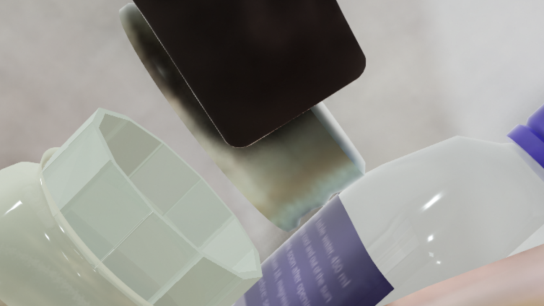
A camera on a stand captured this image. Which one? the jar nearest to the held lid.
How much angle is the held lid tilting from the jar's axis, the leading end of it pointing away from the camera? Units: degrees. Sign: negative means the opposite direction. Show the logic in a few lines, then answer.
Leading end at [208, 120]
10 mm back along its center line: [257, 83]
If it were straight, that would be at [251, 77]
The difference has a component of 0.2 px farther from the camera
At about 0.6 px/mm, that's 0.2 / 0.6 = 0.3 mm
Its rear end leans asin(0.3 / 10) = 2° that way, so its leading end points closer to the camera
Final answer: -2
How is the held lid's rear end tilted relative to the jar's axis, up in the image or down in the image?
down
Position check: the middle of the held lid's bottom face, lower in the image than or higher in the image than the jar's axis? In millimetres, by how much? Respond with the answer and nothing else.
5.2 mm higher
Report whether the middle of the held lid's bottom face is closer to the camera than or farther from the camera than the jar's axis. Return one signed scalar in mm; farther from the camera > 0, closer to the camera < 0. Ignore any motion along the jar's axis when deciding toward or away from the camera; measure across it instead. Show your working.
Leading end at [208, 120], jar at [180, 191]
Gap along the axis ≈ 12.0 mm
Pushed straight on, it lands at [157, 171]
Its miss has a component of 2.3 px closer to the camera
Scale that way ≈ 1.5 px/mm
Offset = 2.3 / 1.5 = 1.5 mm
Final answer: -1.5
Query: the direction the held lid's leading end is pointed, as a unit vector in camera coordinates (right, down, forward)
[-0.80, 0.59, 0.12]
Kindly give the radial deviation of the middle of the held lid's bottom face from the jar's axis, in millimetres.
5.4
